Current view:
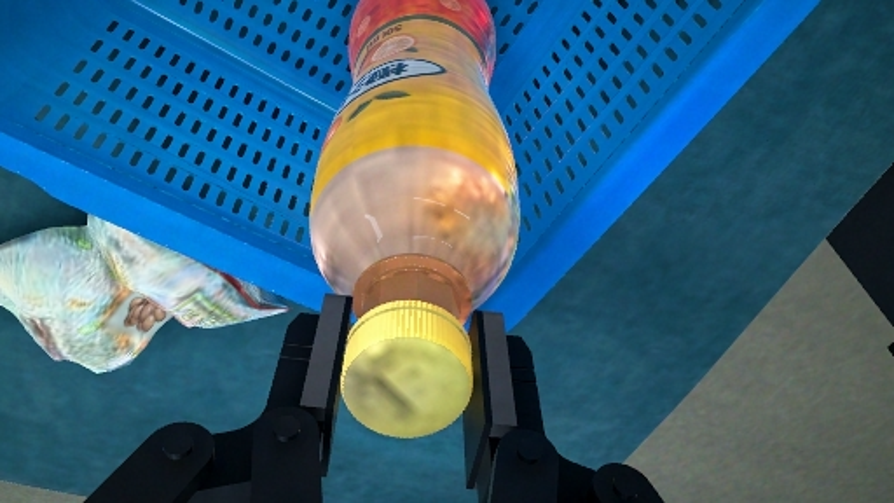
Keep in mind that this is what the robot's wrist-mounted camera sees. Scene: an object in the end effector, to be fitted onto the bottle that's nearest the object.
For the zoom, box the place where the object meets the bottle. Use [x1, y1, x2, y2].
[290, 250, 470, 430]
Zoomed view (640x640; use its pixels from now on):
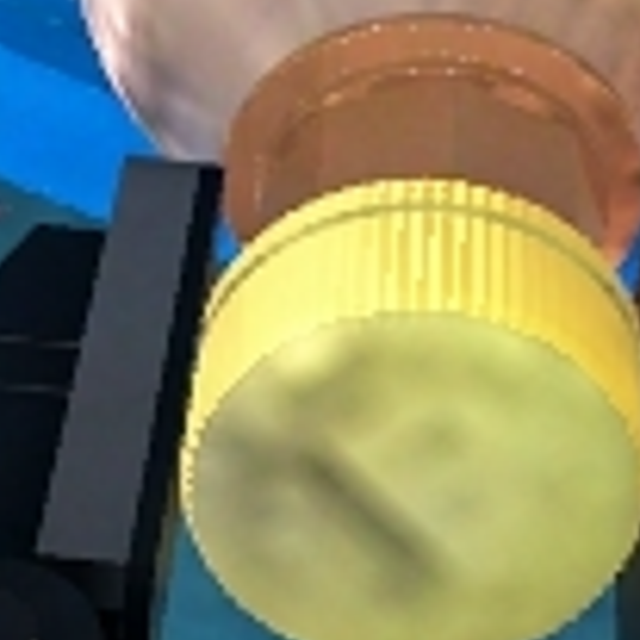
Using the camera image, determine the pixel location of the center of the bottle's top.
(430, 306)
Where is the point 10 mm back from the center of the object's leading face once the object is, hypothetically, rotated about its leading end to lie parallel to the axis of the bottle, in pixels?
(418, 479)
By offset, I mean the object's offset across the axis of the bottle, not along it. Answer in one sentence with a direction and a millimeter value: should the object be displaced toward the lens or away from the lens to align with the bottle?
It should be displaced 1.9 mm away from the lens.
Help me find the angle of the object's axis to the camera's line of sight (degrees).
36
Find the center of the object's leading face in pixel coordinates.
(421, 368)
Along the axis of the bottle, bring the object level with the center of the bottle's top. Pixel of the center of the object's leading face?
(423, 286)
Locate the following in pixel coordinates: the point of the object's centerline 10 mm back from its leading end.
(419, 461)
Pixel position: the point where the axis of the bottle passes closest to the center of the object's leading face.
(428, 388)
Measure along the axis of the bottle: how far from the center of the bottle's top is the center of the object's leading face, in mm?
8.1 mm
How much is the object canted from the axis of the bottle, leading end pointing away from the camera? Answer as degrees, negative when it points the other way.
+9
